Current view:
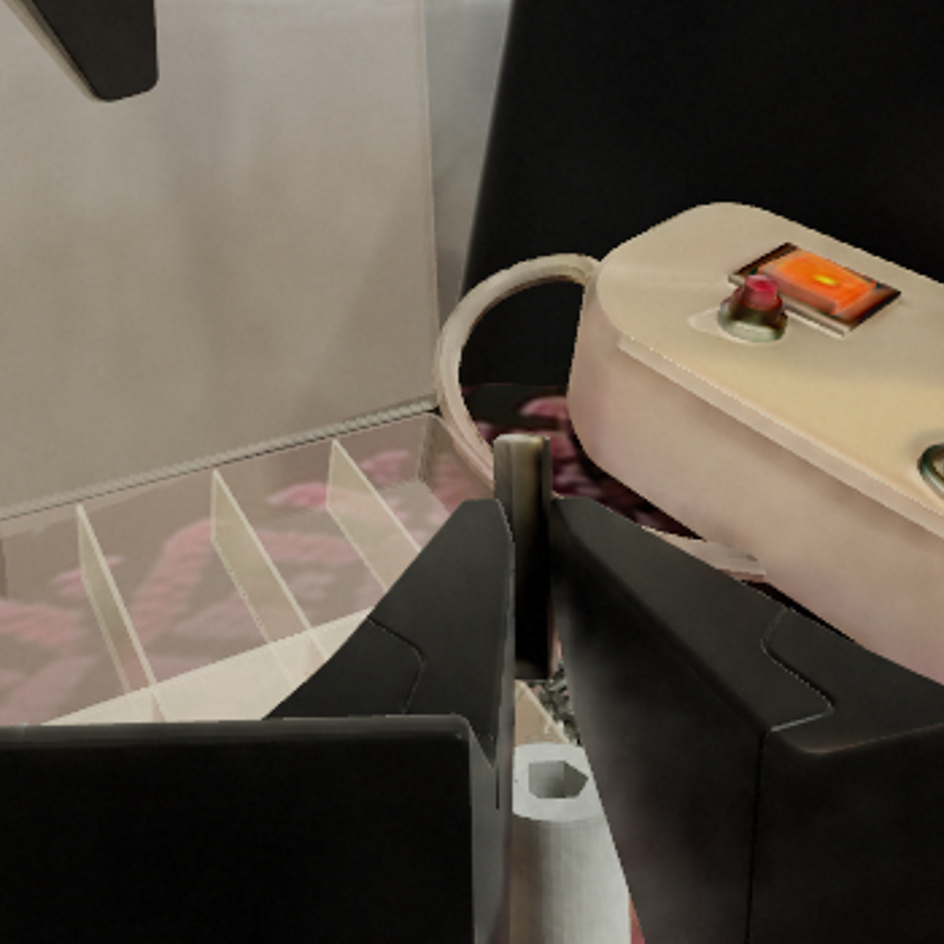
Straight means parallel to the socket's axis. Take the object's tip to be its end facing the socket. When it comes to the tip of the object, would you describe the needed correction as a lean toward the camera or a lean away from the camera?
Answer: Away
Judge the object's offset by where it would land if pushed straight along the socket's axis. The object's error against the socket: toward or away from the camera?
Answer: Away
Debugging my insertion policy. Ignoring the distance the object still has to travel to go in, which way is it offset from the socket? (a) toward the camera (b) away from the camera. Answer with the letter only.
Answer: b
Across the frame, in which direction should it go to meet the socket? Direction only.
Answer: right
